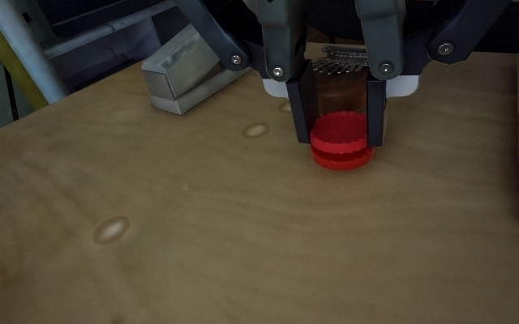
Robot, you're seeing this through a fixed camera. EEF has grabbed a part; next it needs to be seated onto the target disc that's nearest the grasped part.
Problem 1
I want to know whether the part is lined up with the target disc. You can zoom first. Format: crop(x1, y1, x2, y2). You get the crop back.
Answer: crop(260, 90, 390, 220)
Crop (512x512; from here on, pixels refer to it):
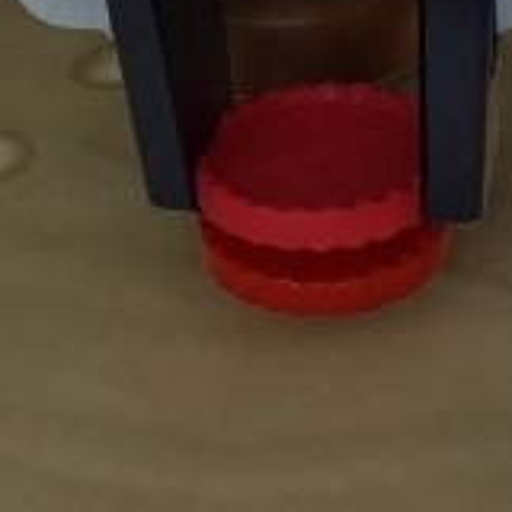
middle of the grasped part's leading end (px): (319,181)
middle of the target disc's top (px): (320,207)
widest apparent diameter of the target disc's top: 250 px
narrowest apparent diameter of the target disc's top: 139 px
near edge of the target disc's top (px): (323,282)
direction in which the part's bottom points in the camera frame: [0.19, 0.79, 0.58]
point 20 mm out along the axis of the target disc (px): (314,73)
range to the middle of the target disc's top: 17.0 cm
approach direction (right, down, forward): [0.19, 0.78, 0.60]
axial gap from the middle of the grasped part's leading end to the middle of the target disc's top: 4.2 mm
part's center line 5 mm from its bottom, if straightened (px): (318,148)
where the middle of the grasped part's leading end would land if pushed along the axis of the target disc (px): (320,208)
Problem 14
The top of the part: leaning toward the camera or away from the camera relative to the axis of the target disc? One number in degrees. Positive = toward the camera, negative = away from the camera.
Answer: -1
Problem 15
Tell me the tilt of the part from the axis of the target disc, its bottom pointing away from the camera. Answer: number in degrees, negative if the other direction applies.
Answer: -1
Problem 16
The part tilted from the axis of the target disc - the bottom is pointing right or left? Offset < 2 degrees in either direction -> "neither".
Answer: neither
